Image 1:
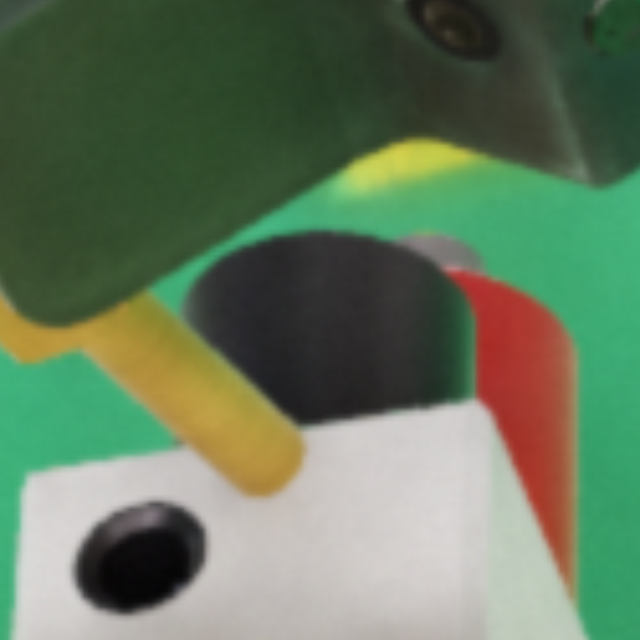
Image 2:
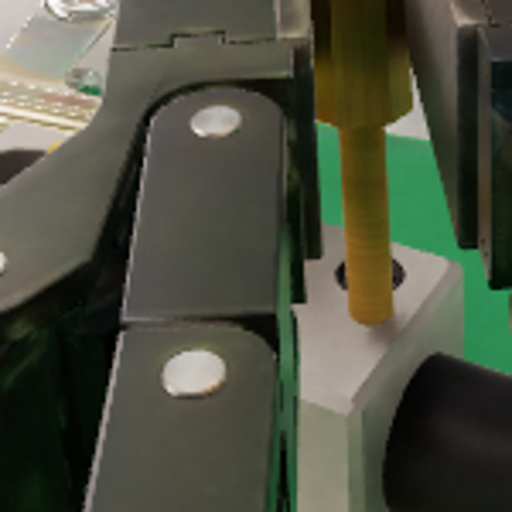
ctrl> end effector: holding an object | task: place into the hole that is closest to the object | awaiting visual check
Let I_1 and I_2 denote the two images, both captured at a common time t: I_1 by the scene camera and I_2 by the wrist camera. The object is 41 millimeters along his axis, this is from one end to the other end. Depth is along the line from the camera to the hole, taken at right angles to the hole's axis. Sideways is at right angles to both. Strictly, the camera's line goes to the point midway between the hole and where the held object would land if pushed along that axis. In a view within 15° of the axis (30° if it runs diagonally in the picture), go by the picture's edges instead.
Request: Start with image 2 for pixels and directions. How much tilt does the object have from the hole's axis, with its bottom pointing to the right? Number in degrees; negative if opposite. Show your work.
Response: Bottom at (371, 319)
30 mm back along its center line: (357, 50)
If it were straight, that would be at (365, 79)
The difference has a component of 7.6 px to the left
At about 9.6 px/mm, that's 7.6 / 9.6 = 0.8 mm
Its tail end leans asin(0.8 / 30) = 2° that way, so its bottom points to the right
=> 2
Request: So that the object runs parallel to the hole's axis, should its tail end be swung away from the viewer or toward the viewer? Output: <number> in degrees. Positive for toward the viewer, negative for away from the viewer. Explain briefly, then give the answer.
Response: If it were straight, the object would be seen about 51° from end-on
It's seen about 66° from end-on
Its tail end leans 66 - 51 = 15° away from the viewer, so its bottom points toward the viewer
=> 15
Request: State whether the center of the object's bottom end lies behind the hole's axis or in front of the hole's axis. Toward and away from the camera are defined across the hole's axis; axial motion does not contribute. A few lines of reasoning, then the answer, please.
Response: Image 2: bottom at (371, 319), hole at (370, 274)
Image 1: bottom at (273, 465), hole at (139, 558)
Let g be the gap along the axis, d the offset away from image 2's camera, and s the offset to the right in image 2
s ≈ 0.1 mm
In image 2 it looks -4.7 mm out along the axis: 0.8 g + 0.6 d = -4.7
In image 1 it looks 9.2 mm across the axis (right is positive): -1.0 d - 0.09 s = 9.2
Solving: g = 1.0 mm, d = -9.2 mm
=> in front
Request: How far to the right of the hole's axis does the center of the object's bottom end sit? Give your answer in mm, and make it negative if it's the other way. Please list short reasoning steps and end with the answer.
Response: Bottom at (371, 319), hole at (370, 274)
Gap along the axis ≈ 1.0 mm
Pushed straight in, it lands at (372, 327)
Its miss has a component of 0.7 px to the right
Scale that way ≈ 8.95 px/mm
Offset = 0.7 / 8.95 = 0.1 mm
=> 0.1
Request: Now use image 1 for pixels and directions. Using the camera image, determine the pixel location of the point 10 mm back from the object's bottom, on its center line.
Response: (186, 385)
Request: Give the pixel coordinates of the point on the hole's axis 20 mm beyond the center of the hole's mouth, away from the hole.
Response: (31, 337)
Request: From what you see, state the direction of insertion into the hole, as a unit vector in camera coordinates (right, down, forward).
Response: [0.27, 0.61, 0.75]
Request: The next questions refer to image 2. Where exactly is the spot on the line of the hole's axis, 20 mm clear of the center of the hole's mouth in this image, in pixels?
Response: (366, 124)
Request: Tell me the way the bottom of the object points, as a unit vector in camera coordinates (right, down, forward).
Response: [0.05, 0.99, 0.12]
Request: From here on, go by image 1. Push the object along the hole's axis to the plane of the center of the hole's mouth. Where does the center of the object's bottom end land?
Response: (278, 476)
